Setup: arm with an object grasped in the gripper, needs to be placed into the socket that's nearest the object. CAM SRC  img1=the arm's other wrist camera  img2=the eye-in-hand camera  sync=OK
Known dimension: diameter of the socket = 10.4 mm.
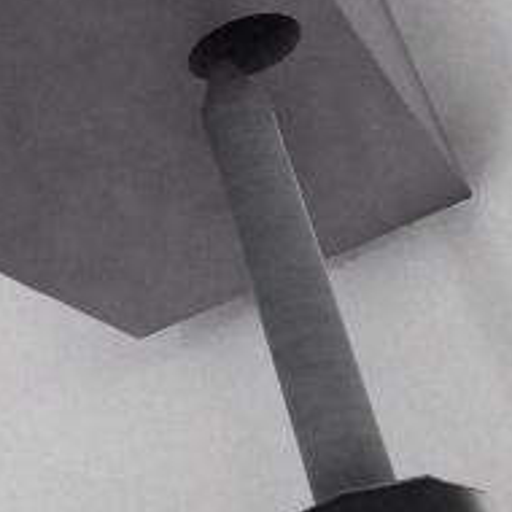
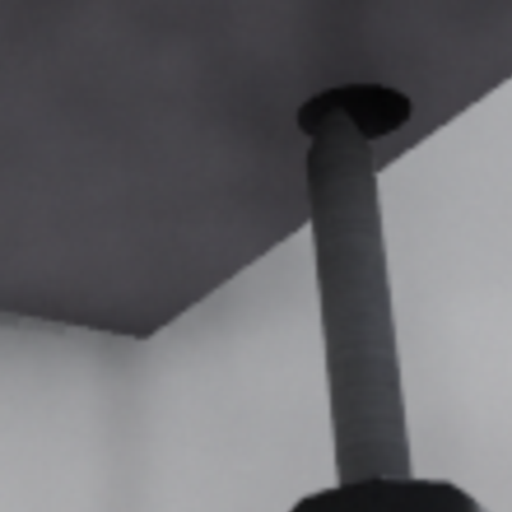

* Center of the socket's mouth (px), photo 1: [244, 48]
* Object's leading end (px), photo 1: [221, 65]
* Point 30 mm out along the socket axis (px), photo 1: [365, 374]
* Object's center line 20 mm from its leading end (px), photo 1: [284, 266]
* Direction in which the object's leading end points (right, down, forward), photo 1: [-0.21, -0.77, 0.60]
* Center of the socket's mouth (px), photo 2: [353, 114]
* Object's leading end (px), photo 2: [334, 113]
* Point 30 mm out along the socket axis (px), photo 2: [362, 415]
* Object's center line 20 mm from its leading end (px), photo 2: [355, 300]
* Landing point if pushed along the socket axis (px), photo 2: [334, 106]
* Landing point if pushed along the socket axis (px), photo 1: [218, 57]
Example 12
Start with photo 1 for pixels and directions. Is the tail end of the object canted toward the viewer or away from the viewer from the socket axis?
Toward
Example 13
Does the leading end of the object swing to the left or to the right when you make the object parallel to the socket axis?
Left
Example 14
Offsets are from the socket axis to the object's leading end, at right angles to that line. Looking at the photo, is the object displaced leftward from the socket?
Yes
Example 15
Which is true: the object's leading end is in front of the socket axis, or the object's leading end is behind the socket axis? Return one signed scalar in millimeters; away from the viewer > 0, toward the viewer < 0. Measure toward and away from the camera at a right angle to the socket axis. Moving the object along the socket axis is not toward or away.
0.0
